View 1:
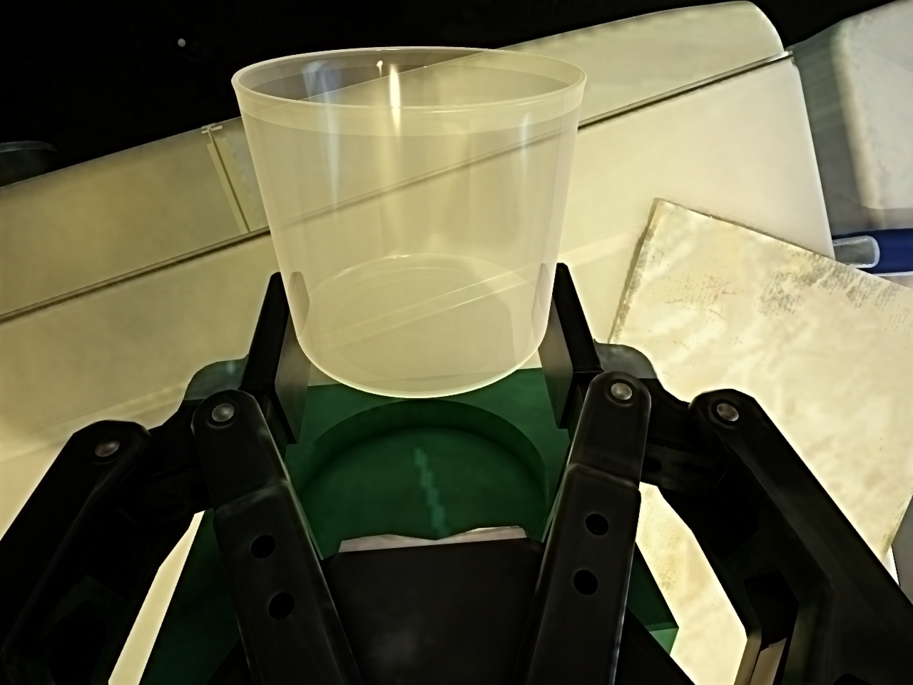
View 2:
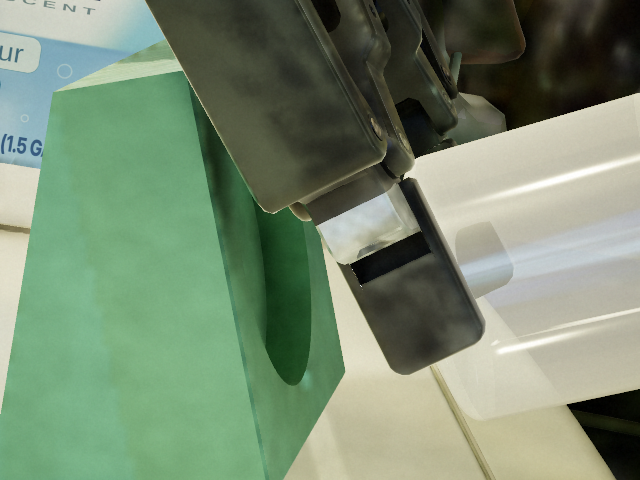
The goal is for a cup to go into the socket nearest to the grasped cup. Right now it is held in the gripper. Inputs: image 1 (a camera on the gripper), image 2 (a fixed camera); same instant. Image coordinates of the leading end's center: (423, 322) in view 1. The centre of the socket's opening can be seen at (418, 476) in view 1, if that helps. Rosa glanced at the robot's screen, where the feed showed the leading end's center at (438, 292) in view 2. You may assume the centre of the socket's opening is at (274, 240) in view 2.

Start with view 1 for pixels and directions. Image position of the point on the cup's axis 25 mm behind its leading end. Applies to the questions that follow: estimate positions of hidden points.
(419, 230)

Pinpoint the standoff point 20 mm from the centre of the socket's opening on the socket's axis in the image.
(413, 415)

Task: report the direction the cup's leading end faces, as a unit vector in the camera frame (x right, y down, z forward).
[0.00, 0.81, 0.59]

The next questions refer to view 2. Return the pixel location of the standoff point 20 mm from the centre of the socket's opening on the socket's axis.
(358, 228)

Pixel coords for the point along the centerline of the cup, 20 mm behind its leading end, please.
(523, 270)

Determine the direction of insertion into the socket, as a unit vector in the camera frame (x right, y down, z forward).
[-0.97, 0.14, 0.20]

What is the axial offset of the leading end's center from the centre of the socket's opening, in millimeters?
36

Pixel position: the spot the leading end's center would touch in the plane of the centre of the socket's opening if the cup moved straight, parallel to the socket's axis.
(284, 313)

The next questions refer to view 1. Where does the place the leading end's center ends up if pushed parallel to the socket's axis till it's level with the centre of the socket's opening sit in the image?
(429, 434)

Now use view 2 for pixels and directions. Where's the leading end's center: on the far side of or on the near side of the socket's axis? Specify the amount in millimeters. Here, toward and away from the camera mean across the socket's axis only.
1 mm to the near side

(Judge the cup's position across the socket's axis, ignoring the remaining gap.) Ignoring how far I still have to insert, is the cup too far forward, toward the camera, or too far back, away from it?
It's too far forward.

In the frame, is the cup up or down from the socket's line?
It's down from the line in the frame.

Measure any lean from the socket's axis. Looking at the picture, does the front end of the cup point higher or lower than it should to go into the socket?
lower

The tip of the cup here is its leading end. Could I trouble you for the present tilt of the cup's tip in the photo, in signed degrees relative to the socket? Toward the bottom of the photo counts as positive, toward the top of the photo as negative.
+6°

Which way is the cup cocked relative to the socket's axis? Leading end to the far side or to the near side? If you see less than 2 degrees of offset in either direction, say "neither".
neither

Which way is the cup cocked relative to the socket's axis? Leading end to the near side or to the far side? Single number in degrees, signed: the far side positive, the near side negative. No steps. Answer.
1

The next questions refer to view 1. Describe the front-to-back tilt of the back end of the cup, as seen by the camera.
Leaning toward the camera

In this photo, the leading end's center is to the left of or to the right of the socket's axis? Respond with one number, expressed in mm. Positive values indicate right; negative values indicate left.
4

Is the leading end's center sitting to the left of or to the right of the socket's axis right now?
Right
